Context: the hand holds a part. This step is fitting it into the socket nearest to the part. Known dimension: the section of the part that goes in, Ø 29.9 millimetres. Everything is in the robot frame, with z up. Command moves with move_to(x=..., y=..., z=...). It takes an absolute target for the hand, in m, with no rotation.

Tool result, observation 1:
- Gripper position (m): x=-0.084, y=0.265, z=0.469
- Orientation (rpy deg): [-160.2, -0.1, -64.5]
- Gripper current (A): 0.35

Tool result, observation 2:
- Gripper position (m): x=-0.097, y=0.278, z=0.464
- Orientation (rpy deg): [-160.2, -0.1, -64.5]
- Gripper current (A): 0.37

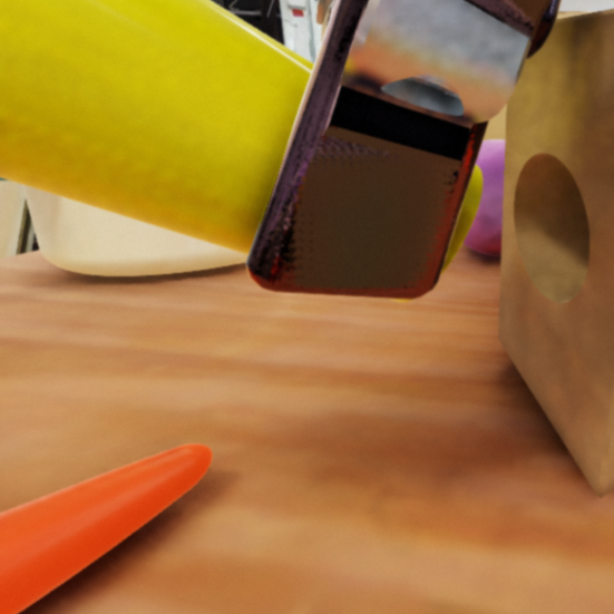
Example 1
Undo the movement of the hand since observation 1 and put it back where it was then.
move_to(x=-0.084, y=0.265, z=0.469)
